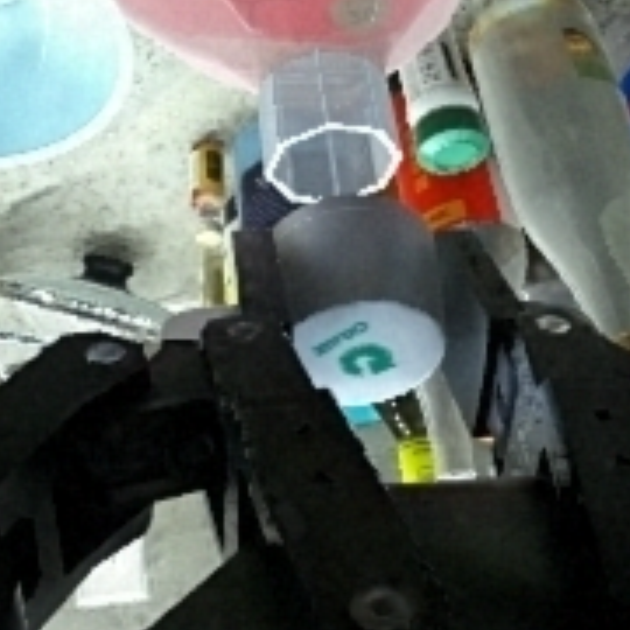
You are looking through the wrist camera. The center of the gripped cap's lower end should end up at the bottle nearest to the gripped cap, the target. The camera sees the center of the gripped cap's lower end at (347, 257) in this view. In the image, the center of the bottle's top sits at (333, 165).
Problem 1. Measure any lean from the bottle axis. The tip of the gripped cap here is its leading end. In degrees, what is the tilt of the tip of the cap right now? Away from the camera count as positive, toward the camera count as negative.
+13°

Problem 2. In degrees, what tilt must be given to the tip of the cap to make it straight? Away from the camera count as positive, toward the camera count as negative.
-13°

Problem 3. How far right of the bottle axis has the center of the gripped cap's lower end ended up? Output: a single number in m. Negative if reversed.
0.0001

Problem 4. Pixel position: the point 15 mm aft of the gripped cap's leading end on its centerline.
(356, 319)

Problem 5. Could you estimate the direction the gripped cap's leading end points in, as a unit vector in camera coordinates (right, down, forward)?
[-0.01, -0.65, 0.76]

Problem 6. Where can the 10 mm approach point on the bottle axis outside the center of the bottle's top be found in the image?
(339, 208)

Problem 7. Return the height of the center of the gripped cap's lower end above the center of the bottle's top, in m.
0.0208

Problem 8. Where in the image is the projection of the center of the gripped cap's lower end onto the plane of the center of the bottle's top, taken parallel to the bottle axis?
(334, 166)

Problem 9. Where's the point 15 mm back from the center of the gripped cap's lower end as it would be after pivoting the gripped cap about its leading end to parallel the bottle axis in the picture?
(357, 330)
